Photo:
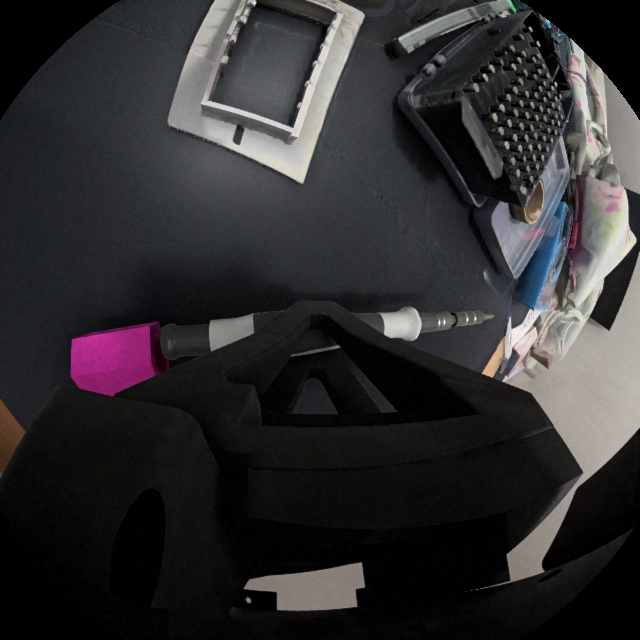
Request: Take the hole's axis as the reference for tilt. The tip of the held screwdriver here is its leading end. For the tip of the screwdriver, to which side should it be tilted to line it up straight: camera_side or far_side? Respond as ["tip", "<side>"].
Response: ["tip", "camera_side"]
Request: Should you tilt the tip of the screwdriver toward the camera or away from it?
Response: toward
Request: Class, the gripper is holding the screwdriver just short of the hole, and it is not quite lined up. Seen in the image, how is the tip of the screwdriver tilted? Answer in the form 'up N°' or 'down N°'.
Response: up 5°
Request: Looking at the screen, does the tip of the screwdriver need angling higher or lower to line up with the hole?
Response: Lower
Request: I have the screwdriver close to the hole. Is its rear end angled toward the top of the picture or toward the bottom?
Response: Bottom
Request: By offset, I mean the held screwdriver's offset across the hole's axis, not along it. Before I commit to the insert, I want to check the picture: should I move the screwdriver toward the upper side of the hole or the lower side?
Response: Move it toward the lower side in the picture.
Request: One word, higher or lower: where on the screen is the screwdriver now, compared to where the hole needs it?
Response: higher
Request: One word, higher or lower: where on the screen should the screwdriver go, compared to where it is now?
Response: lower
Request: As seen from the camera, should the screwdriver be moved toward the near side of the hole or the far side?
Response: far
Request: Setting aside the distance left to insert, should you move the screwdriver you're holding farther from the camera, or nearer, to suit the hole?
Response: Farther
